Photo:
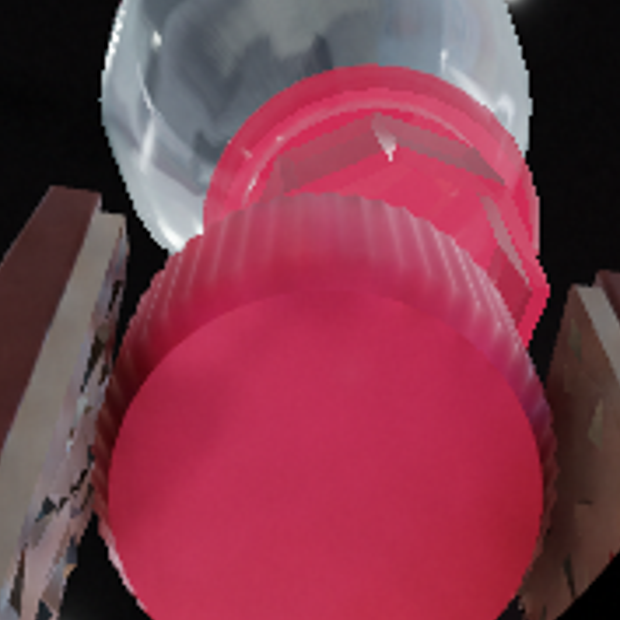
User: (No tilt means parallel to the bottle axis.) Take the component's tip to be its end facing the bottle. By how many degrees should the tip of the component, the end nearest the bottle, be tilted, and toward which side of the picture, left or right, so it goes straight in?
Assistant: 3.6° to the left
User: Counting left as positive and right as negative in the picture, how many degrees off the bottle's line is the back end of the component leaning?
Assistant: 3.6°
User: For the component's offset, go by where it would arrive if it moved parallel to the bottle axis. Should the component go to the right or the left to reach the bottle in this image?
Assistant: The right
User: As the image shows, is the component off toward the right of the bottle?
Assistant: No
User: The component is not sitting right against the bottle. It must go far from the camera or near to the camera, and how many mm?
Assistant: Near to the camera, by 2.4 mm.
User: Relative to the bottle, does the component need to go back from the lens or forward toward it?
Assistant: Forward toward the lens, 2.4 mm.
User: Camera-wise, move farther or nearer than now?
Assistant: Nearer
